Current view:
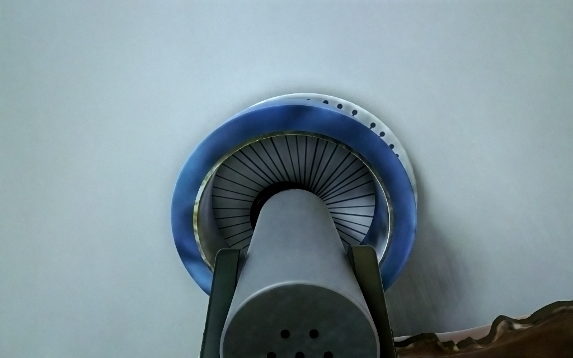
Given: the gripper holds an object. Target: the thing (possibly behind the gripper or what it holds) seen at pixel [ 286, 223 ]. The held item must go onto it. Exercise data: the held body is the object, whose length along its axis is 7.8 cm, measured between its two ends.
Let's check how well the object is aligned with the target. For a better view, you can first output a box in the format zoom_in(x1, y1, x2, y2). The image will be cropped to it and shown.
zoom_in(160, 58, 460, 358)
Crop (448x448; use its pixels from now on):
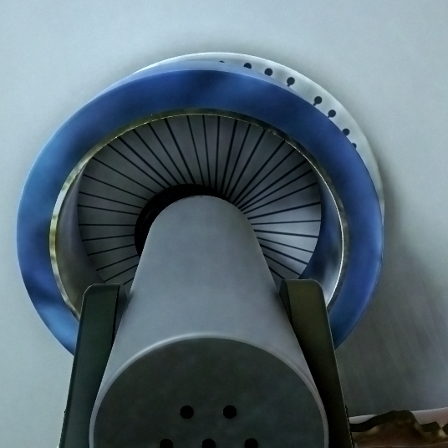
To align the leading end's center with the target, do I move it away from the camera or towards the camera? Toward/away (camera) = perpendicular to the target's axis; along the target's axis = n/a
away
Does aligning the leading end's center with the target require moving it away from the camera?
yes
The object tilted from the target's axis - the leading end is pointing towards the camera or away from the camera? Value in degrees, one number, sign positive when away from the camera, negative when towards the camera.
8
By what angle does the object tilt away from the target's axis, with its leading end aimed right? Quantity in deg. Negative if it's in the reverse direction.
0
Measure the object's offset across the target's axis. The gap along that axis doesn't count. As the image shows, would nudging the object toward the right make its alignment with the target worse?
Yes
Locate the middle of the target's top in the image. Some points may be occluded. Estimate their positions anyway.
(188, 247)
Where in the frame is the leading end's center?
(201, 249)
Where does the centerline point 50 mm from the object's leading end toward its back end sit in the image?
(204, 337)
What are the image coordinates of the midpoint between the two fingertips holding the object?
(205, 301)
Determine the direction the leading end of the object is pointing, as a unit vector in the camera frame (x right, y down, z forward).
[0.01, -0.19, 0.98]
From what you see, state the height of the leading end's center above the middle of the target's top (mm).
3.2 mm
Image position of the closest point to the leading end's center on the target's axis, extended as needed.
(188, 252)
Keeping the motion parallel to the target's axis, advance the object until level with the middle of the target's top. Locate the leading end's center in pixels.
(201, 244)
